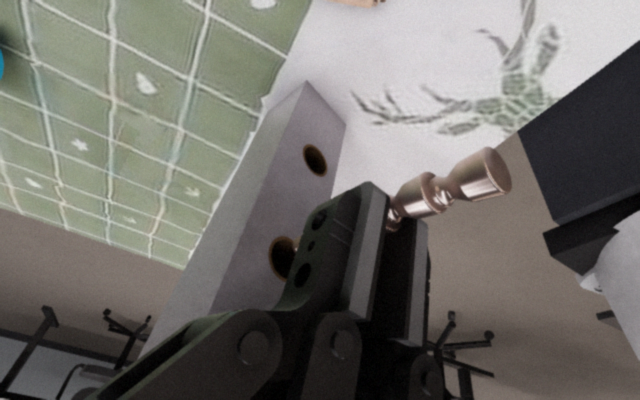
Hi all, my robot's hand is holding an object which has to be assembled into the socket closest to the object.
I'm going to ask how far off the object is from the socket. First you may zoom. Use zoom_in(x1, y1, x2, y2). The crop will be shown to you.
zoom_in(250, 210, 350, 310)
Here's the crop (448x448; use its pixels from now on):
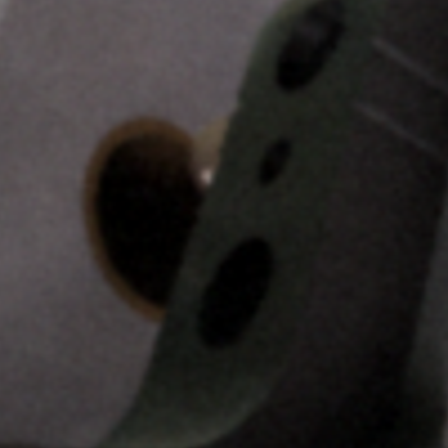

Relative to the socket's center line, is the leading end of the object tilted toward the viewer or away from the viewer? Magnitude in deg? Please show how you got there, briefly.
If it were straight, the object would be seen about 48° from end-on
It's seen about 36° from end-on
Its back end leans 48 - 36 = 12° toward the viewer, so its leading end points away from the viewer
Answer: away, 12 degrees

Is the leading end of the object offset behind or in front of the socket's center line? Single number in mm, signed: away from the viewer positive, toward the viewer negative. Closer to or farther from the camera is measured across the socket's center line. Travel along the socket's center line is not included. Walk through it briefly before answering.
Leading end at x=225, y=166, socket at x=165, y=219
Gap along the axis ≈ 9.5 mm
Pushed straight in, it lands at x=154, y=194
Its miss has a component of 2.1 px toward the viewer
Scale that way ≈ 7.62 px/mm
Offset = 2.1 / 7.62 = 0.3 mm
Answer: -0.3
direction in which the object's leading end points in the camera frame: [-0.60, 0.33, 0.73]
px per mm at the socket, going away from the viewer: 7.6
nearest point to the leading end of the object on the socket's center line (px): x=237, y=193
